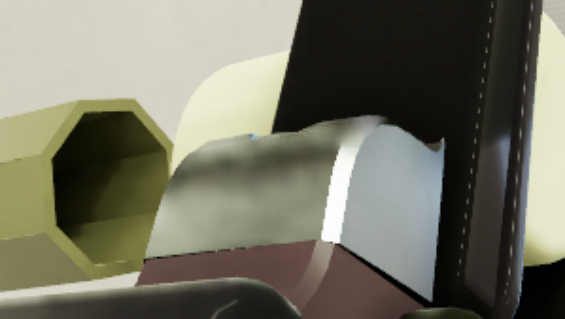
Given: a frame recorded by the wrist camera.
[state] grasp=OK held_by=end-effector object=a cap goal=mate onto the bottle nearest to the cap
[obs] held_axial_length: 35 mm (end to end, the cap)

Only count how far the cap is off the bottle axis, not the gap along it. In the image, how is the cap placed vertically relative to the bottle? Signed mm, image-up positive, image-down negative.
-1.8 mm
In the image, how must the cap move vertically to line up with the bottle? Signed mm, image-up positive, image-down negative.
+1.8 mm
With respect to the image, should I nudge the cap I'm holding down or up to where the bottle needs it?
up
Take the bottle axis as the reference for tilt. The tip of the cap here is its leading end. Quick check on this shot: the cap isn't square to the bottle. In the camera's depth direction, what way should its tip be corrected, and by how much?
Away from the camera, 3°
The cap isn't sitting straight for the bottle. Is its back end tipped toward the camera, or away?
Away
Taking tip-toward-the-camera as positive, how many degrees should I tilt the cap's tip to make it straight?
-3 degrees
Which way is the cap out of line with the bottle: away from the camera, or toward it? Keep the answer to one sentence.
It is out of line away from the camera.
